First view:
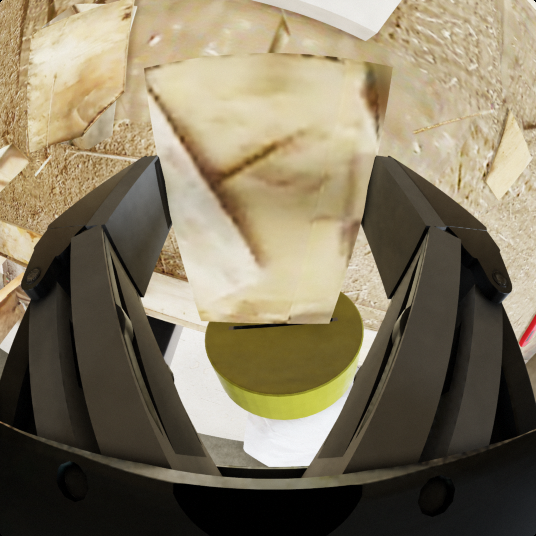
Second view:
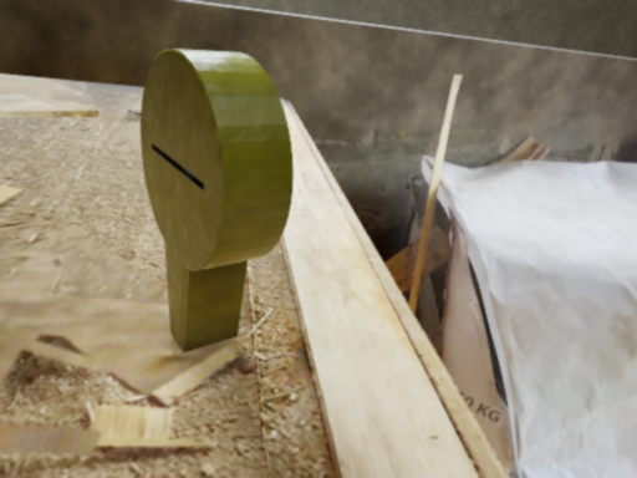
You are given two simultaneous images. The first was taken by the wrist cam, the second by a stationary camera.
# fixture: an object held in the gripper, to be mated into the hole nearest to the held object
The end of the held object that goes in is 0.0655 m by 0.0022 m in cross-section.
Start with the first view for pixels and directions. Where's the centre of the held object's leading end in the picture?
(265, 322)

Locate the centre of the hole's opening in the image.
(282, 324)

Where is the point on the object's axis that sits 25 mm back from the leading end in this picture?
(266, 279)

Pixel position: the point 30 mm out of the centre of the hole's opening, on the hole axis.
(278, 288)

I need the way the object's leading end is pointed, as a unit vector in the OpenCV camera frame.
[-0.02, 0.83, 0.56]

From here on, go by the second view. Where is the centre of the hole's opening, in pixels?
(175, 164)

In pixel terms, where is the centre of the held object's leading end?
(92, 98)

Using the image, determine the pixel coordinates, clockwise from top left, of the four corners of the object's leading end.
(85, 82), (100, 110), (100, 117), (85, 87)

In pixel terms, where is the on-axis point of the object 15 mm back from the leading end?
(50, 97)

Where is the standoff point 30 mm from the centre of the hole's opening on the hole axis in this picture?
(110, 169)

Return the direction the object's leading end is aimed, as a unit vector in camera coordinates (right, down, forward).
[0.88, -0.10, 0.46]

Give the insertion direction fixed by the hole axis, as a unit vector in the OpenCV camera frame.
[0.81, -0.16, 0.57]

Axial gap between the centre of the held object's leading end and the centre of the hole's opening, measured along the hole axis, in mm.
36.9 mm

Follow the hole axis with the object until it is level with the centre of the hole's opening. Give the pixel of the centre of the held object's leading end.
(179, 98)

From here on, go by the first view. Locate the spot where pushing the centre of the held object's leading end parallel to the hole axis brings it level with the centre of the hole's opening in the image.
(273, 366)

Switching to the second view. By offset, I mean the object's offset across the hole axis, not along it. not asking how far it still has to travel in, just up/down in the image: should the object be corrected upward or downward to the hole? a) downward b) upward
a

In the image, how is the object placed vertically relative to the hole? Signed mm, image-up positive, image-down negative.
+30.0 mm

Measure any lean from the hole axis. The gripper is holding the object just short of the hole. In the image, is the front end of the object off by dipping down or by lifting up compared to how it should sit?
down

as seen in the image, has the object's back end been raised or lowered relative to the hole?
it's been raised.

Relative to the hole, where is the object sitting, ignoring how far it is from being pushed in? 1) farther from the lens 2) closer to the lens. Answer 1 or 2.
2

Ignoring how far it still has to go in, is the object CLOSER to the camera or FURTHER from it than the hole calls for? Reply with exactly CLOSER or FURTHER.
CLOSER

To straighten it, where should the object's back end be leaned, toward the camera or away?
It should be leaned toward the camera.

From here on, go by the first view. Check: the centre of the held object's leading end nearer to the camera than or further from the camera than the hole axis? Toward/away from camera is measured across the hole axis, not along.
Nearer
